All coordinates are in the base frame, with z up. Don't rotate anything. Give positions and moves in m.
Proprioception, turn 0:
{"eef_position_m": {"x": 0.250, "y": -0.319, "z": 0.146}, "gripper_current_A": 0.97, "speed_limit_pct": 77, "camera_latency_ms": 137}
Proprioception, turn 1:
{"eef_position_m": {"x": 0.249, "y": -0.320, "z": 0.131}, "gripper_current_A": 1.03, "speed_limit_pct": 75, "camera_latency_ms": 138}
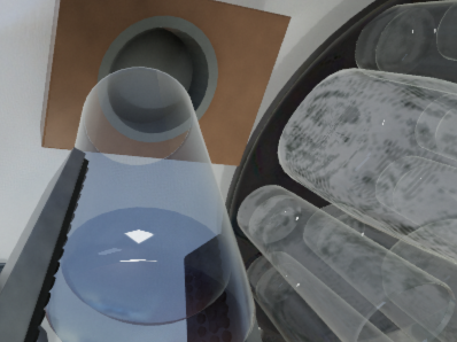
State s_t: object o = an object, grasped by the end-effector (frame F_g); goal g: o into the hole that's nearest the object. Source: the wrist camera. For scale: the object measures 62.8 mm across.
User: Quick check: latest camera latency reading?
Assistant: 138 ms
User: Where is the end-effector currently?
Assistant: {"x": 0.249, "y": -0.320, "z": 0.131}
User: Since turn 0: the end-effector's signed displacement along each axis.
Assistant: {"x": -0.001, "y": -0.001, "z": -0.015}
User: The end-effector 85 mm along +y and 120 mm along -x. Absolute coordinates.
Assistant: {"x": 0.129, "y": -0.235, "z": 0.131}
